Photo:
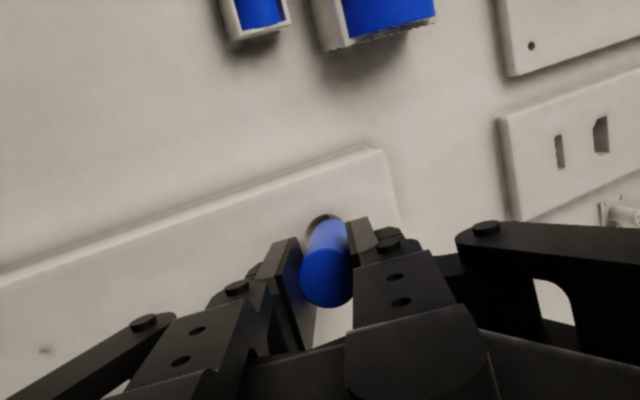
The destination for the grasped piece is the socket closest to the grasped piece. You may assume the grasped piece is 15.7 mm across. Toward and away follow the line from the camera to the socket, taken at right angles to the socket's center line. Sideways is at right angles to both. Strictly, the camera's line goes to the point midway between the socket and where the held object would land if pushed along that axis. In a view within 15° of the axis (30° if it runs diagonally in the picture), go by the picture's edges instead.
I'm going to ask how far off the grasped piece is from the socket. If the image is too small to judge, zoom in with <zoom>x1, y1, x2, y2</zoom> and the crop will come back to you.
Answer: <zoom>270, 110, 480, 320</zoom>
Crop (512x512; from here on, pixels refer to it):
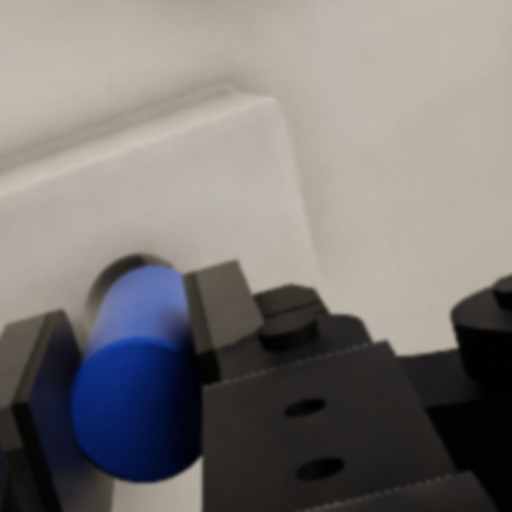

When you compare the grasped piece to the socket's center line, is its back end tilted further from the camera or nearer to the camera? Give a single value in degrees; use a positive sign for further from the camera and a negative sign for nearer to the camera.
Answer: -25

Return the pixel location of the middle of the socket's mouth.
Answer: (137, 310)

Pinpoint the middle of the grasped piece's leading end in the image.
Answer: (154, 319)

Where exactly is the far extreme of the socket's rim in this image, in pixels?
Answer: (180, 334)

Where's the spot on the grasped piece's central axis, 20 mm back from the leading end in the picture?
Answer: (150, 349)

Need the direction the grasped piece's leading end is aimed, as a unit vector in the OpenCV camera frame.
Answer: [0.05, -0.12, 0.99]

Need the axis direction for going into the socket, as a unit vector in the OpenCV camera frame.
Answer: [-0.40, -0.17, 0.90]

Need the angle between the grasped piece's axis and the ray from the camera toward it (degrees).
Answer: 11

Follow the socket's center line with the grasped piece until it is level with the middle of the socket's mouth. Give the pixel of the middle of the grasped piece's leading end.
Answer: (136, 308)

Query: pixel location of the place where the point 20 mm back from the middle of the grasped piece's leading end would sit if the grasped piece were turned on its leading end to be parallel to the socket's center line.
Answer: (220, 356)
